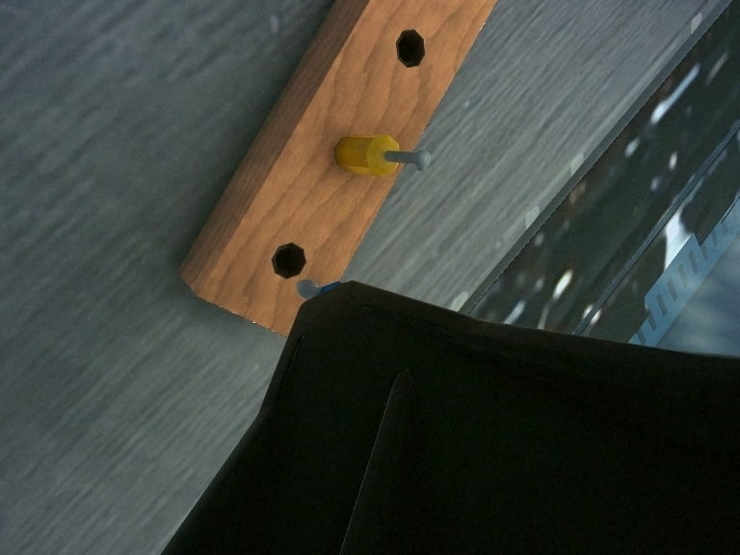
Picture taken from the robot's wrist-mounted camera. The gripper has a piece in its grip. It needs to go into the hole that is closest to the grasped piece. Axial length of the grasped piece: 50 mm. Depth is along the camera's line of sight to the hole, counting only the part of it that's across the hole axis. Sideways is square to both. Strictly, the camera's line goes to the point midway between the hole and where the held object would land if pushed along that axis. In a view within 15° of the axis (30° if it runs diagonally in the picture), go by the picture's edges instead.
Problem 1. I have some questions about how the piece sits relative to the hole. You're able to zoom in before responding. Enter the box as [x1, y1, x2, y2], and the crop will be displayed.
[200, 220, 320, 340]
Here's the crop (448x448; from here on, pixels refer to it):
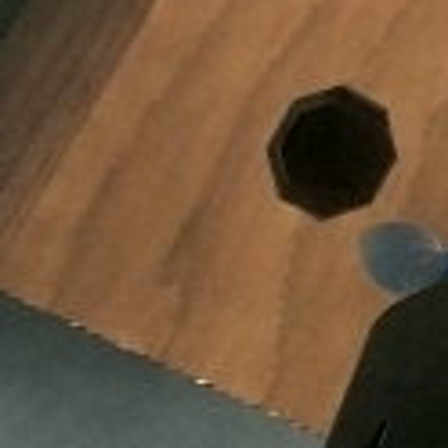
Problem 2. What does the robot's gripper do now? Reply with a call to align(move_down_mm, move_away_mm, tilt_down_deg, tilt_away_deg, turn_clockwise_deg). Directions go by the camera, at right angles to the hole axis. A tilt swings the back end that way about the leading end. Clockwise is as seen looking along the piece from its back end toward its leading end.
align(-3.6, 1.6, 1, -1, 0)
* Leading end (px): [369, 238]
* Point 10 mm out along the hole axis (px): [392, 186]
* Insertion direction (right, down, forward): [-0.51, -0.24, 0.83]
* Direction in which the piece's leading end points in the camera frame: [-0.53, -0.23, 0.82]
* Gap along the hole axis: 13.9 mm
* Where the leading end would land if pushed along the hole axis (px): [287, 188]
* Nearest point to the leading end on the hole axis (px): [418, 200]
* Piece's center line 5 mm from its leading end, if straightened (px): [402, 259]
